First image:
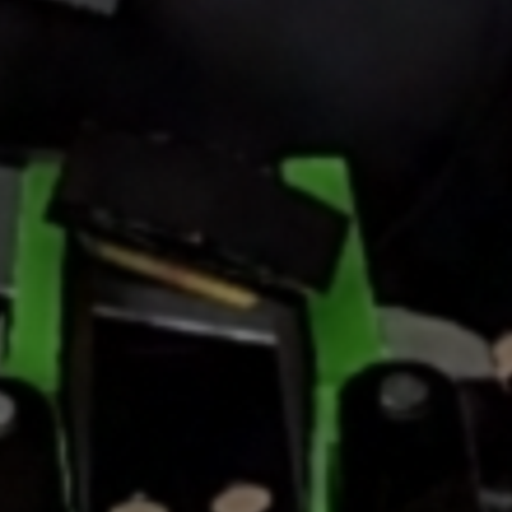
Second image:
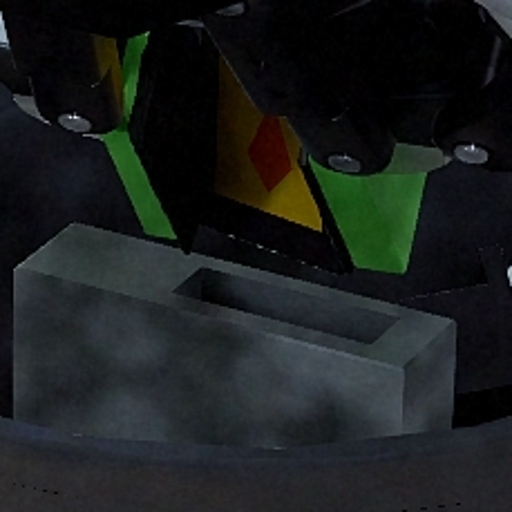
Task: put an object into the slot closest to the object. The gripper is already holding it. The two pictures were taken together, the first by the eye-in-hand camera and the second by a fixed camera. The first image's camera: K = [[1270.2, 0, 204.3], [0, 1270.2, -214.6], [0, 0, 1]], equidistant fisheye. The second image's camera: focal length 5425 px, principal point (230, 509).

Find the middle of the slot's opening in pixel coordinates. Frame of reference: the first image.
(185, 259)

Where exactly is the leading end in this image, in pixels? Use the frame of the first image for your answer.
(183, 255)

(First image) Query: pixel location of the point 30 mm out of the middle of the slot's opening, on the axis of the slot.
(192, 242)

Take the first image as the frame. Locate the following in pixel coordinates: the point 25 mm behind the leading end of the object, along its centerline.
(191, 238)

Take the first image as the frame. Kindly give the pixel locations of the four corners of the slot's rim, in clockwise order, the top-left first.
(77, 205), (304, 244), (294, 311), (64, 271)

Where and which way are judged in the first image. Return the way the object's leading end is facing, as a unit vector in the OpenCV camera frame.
[-0.05, 0.44, 0.90]

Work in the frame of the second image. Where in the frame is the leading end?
(283, 241)

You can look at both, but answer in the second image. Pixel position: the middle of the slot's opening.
(285, 305)

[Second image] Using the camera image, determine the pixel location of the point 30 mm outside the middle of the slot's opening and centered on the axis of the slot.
(290, 115)

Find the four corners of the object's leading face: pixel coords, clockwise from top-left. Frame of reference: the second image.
(193, 223), (227, 205), (373, 258), (339, 277)

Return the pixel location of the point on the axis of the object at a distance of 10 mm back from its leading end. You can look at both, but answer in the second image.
(285, 177)

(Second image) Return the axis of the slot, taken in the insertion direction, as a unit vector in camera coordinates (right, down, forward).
[-0.02, 0.87, 0.49]

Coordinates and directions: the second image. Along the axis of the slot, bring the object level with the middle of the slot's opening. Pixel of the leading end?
(281, 305)

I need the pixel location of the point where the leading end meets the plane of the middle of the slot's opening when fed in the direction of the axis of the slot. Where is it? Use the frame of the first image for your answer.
(181, 261)

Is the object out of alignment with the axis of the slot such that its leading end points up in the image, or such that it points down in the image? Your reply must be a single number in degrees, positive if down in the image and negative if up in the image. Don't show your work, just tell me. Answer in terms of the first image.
1

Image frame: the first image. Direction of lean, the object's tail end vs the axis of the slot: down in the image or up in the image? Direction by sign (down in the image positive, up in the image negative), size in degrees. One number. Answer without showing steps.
-1

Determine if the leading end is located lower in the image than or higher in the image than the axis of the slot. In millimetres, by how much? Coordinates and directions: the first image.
0.2 mm lower

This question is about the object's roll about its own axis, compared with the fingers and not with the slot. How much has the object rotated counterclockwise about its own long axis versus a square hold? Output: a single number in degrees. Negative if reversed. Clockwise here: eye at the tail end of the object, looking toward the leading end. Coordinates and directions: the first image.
-22

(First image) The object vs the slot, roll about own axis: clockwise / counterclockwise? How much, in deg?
10° clockwise

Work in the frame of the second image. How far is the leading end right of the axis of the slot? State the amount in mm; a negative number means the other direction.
-0.6
